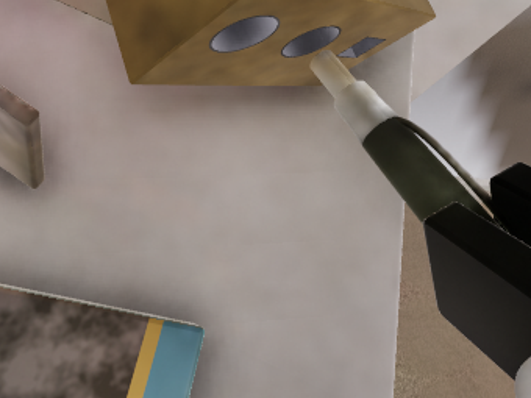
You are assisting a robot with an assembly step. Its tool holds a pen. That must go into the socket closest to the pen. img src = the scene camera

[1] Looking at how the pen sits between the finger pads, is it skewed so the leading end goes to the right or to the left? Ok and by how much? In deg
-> Left, 2°

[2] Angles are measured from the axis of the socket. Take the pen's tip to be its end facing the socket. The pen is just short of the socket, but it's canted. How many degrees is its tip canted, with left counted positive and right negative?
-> +15°

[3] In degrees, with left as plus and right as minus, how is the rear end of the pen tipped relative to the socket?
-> -15°

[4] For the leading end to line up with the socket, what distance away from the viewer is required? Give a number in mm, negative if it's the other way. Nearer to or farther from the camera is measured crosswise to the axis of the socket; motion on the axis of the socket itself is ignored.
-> -0.4

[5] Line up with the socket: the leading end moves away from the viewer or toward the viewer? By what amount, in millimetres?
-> Toward, 0.4 mm

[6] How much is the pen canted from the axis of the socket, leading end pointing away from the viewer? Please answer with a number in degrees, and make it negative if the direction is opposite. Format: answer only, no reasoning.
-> 13

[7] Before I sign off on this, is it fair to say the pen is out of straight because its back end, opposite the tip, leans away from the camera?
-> No

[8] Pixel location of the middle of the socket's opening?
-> (311, 42)

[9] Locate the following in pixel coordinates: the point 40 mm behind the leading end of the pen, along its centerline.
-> (441, 202)

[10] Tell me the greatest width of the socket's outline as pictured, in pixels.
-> 60 px

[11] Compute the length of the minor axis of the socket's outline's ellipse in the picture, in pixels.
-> 19 px

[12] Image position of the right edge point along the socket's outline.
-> (338, 30)

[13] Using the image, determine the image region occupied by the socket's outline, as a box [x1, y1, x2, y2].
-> [283, 27, 338, 56]

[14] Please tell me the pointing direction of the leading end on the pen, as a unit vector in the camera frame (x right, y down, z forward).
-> [-0.51, -0.67, 0.54]

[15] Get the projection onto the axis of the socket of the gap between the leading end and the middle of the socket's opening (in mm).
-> 4.4 mm

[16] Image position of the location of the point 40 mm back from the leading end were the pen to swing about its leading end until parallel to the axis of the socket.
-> (394, 233)

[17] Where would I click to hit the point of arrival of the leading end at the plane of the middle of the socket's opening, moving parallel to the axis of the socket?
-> (313, 42)

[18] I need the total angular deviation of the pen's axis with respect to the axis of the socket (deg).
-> 20°
